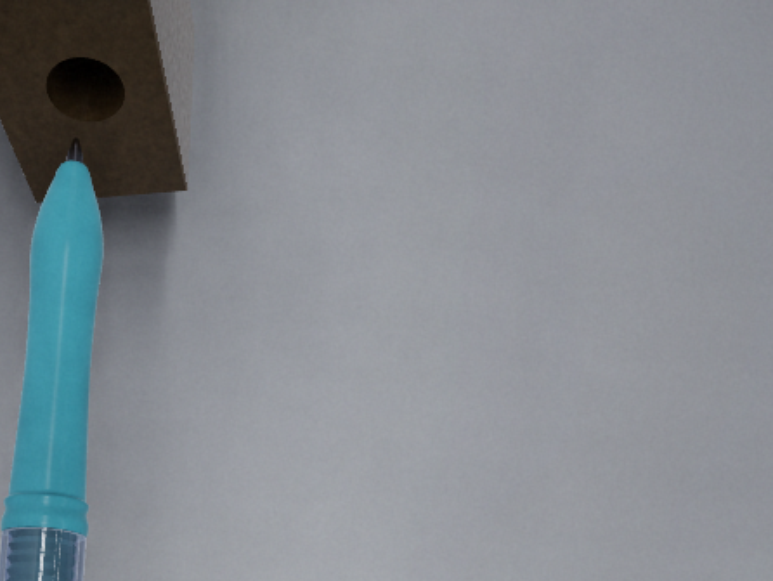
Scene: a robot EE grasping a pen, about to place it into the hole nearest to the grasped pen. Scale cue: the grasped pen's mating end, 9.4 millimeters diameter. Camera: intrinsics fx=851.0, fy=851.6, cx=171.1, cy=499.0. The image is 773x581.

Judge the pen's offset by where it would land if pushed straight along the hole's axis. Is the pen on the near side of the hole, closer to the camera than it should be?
Yes
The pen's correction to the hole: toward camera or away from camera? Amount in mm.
Away from camera, 2.1 mm.
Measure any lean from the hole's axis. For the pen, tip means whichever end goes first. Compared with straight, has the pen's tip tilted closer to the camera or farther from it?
Closer to the camera.
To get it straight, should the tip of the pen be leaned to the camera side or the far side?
Lean it 9° to the far side.
